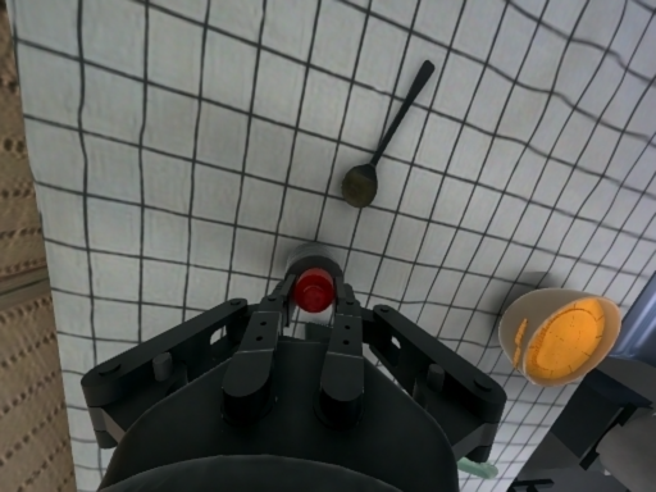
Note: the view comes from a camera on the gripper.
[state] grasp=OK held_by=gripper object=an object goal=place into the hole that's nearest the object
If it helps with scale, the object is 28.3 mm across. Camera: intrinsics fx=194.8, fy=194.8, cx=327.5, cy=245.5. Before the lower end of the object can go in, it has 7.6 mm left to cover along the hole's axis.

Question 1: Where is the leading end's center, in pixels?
(315, 285)
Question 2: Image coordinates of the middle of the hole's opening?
(314, 284)
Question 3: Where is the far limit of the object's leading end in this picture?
(318, 302)
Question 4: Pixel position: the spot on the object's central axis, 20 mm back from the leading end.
(314, 293)
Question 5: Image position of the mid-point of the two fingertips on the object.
(314, 290)
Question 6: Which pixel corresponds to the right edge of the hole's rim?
(331, 281)
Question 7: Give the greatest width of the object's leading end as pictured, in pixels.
35
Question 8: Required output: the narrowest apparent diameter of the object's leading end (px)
34
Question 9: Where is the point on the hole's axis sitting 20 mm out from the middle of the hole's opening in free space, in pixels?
(316, 296)
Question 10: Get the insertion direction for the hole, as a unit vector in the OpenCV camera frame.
[-0.14, -0.27, 0.95]
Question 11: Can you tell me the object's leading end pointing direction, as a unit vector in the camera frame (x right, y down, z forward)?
[0.00, -0.09, 1.00]
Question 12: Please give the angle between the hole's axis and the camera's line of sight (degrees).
27
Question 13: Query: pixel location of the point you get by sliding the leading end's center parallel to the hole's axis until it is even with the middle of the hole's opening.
(315, 281)
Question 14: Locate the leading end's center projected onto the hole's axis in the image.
(315, 288)
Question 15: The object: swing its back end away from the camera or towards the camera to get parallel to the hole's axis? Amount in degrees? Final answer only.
11° away
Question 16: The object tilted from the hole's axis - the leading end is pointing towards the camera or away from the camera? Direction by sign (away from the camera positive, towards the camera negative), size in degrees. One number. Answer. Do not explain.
11
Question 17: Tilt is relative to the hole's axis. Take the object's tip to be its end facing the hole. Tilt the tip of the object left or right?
Left
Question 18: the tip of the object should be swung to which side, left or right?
left
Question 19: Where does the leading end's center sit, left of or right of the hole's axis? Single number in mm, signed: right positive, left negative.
0.8
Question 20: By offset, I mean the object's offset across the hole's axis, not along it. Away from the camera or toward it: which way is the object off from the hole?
toward
